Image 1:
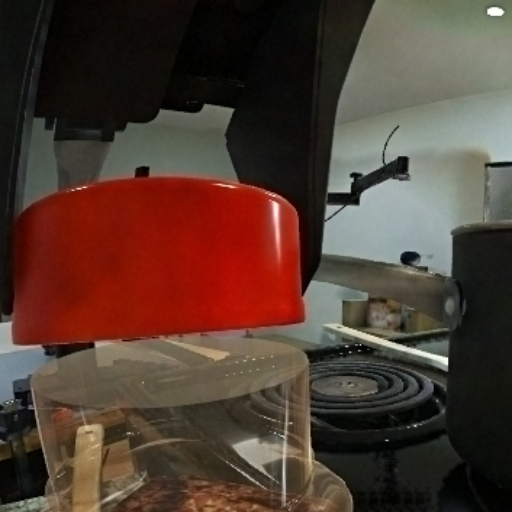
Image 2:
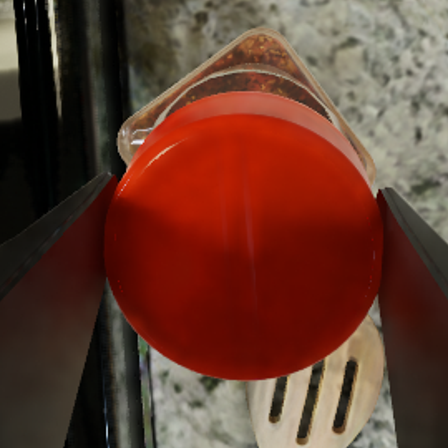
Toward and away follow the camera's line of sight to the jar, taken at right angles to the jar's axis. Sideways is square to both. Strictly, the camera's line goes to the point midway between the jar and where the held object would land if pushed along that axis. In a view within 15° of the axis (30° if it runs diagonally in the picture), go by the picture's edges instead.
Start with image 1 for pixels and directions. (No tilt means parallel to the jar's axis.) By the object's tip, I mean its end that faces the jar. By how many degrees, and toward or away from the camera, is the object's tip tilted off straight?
8 degrees, toward the camera.
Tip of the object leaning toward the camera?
Yes
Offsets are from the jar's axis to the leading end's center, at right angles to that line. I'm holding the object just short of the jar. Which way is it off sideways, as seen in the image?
Left.
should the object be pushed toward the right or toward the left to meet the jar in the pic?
toward the right
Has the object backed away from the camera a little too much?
Yes
